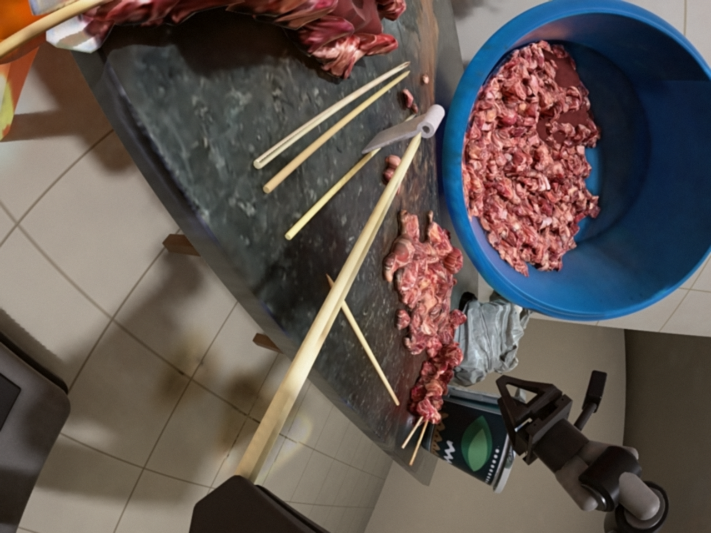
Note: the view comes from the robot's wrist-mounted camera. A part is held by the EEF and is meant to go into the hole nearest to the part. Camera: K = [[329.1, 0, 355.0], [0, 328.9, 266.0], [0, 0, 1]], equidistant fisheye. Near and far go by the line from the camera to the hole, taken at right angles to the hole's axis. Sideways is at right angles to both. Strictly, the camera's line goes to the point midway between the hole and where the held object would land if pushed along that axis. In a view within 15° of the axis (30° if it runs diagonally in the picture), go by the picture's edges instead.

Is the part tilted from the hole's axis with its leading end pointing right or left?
left

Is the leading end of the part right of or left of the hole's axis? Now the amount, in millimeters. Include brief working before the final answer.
Leading end at (420, 132), hole at (425, 129)
Gap along the axis ≈ 7.5 mm
Pushed straight in, it lands at (423, 128)
Its miss has a component of 2.7 px left
Scale that way ≈ 1.58 px/mm
Offset = 2.7 / 1.58 = 1.7 mm
Answer: left, 1.7 mm

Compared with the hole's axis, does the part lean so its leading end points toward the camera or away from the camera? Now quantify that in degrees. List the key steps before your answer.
If it were straight, the part would be seen about 26° from end-on
It's seen about 22° from end-on
Its rear end leans 26 - 22 = 4° toward the camera, so its leading end points away from the camera
Answer: away, 4°
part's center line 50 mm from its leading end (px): (403, 165)
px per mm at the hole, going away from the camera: 1.4
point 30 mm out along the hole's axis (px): (413, 148)
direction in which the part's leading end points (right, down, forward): [0.33, -0.66, 0.67]
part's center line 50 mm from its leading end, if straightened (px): (397, 168)
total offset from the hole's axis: 1.8 mm
